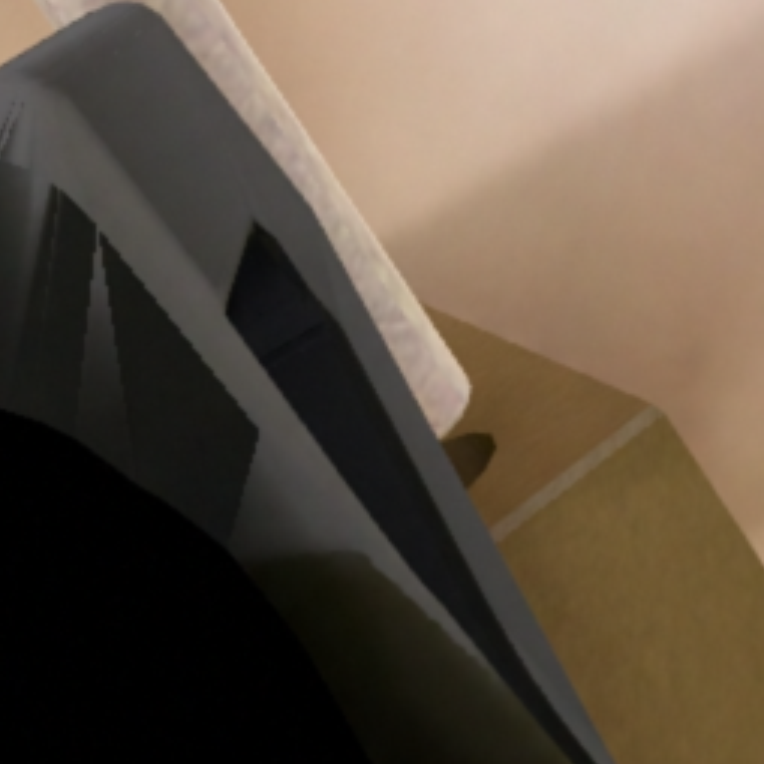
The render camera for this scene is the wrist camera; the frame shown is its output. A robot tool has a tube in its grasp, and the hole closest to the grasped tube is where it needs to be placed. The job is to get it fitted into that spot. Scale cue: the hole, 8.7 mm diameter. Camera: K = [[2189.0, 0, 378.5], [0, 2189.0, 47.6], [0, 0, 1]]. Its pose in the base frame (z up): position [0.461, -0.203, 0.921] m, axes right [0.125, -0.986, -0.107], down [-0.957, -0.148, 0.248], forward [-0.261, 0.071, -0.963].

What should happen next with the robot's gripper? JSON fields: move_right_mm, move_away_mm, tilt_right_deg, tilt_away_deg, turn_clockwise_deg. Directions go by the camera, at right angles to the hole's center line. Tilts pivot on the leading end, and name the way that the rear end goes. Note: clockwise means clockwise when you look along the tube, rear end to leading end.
{"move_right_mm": -1.6, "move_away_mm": -3.1, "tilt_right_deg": 0, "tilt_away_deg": 5, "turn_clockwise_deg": 0}
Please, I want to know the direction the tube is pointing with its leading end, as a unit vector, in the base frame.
[-0.78, -0.62, -0.08]
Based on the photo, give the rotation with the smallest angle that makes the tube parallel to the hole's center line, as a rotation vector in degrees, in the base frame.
[-3, 3, 2]
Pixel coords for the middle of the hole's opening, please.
(417, 490)
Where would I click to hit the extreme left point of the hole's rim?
(339, 544)
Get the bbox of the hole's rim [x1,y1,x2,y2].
[340, 433, 494, 550]
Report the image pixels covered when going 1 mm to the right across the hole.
21.7
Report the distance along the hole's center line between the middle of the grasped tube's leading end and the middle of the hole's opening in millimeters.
2 mm
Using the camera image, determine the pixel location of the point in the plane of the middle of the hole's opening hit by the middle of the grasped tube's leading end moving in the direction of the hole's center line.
(432, 454)
